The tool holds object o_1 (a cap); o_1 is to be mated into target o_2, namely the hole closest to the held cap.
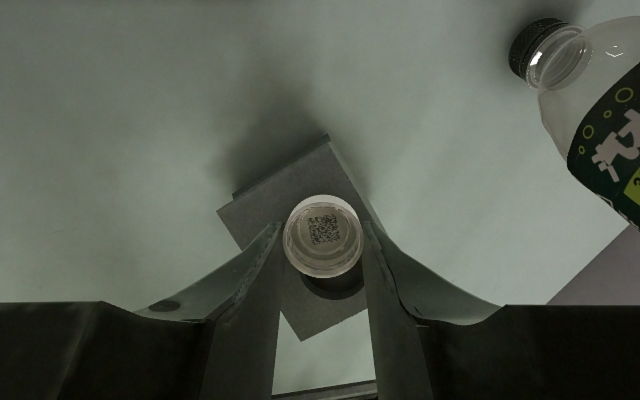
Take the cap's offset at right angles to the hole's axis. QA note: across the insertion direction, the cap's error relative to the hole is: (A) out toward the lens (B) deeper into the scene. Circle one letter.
A

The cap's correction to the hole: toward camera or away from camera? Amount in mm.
Away from camera, 23 mm.

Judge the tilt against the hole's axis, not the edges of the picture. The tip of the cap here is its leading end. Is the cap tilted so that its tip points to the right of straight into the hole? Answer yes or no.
no

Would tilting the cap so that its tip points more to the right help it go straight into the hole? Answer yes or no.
yes

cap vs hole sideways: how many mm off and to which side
7 mm, left

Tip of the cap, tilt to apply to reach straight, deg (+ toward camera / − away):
-3°
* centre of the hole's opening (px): x=334, y=266
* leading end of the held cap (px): x=323, y=228
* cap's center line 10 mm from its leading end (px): x=323, y=237
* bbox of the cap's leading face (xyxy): [288, 193, 359, 261]
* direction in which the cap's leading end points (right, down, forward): [0.03, -0.26, 0.96]
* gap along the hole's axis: 19 mm
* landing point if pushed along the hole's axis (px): x=326, y=217
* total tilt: 5°
